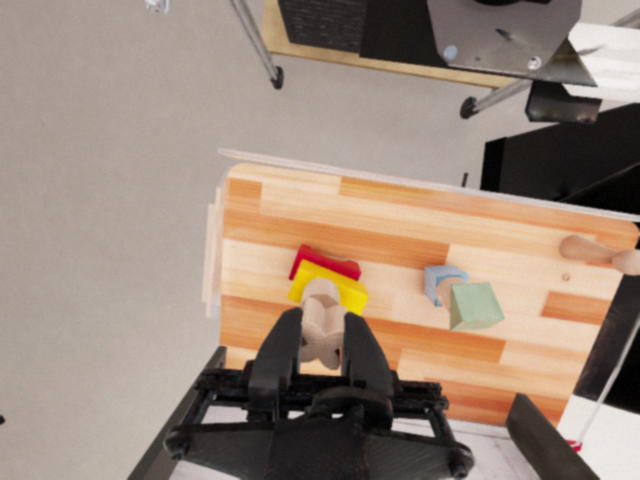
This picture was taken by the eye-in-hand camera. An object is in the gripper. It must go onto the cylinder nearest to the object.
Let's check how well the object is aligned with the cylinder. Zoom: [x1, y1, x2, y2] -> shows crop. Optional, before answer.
[270, 250, 380, 360]
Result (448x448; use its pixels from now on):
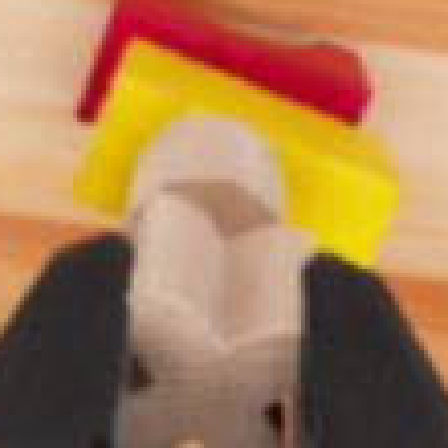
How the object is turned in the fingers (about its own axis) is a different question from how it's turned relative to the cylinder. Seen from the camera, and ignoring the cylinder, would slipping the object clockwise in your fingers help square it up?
No
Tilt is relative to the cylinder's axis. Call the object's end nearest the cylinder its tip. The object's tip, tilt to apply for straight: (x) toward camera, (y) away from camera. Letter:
y
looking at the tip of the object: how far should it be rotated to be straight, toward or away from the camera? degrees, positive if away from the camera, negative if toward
+5.0°
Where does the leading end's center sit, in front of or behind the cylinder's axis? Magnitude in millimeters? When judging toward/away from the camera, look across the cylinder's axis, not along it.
6 mm in front
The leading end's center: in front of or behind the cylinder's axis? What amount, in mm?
6 mm in front
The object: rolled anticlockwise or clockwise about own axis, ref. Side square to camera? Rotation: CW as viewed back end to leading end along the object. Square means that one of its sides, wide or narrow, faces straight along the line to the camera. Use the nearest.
clockwise
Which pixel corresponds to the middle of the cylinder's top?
x=202, y=254
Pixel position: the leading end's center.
x=212, y=282
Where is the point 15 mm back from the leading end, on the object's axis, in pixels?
x=209, y=347
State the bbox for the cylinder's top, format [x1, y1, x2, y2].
[118, 175, 287, 331]
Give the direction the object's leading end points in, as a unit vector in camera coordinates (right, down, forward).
[0.03, -0.29, 0.96]
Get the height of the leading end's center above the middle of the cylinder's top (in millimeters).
20
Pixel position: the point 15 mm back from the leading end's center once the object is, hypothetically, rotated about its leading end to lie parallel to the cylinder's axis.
x=209, y=338
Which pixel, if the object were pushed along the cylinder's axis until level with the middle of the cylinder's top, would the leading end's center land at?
x=215, y=222
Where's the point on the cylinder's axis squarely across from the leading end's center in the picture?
x=197, y=318
